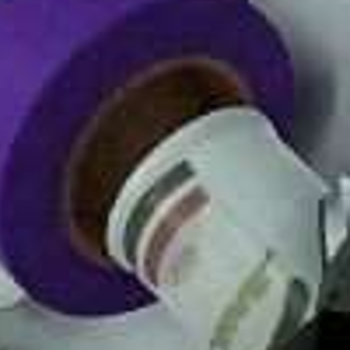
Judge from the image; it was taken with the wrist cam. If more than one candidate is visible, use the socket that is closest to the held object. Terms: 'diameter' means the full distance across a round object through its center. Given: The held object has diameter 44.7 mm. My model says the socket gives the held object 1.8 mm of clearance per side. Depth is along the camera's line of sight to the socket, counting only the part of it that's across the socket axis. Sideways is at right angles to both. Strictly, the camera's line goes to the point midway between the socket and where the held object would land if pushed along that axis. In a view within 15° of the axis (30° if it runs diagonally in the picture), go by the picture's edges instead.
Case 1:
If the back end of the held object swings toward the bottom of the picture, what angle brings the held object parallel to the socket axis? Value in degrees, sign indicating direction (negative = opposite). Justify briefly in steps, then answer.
Leading end at (190, 186)
30 mm back along its center line: (280, 279)
If it were straight, that would be at (283, 257)
The difference has a component of 19.5 px toward the bottom of the picture
At about 4.97 px/mm, that's 19.5 / 4.97 = 3.9 mm
Its back end leans asin(3.9 / 30) = 7° that way, so its leading end points toward the top of the picture
Final answer: -7

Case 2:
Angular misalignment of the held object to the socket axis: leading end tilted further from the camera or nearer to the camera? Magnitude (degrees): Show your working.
Leading end at (190, 186)
30 mm back along its center line: (280, 279)
If it were straight, that would be at (283, 257)
The difference has a component of 14.1 px further from the camera
At about 2.57 px/mm, that's 14.1 / 2.57 = 5.5 mm
Its back end leans asin(5.5 / 30) = 11° that way, so its leading end points nearer to the camera
Final answer: Nearer, 11 degrees

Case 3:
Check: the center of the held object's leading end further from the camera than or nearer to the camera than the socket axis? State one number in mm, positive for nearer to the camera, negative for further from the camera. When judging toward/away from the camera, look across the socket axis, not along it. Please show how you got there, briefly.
Leading end at (190, 186), socket at (166, 166)
Gap along the axis ≈ 8.5 mm
Pushed straight in, it lands at (166, 169)
Its miss has a component of 2.2 px further from the camera
Scale that way ≈ 2.96 px/mm
Offset = 2.2 / 2.96 = 0.7 mm
Final answer: -0.7
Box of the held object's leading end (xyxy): [104, 104, 267, 263]
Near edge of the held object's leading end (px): (144, 155)
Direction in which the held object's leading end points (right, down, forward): [-0.67, -0.62, 0.41]
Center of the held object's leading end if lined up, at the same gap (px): (189, 183)
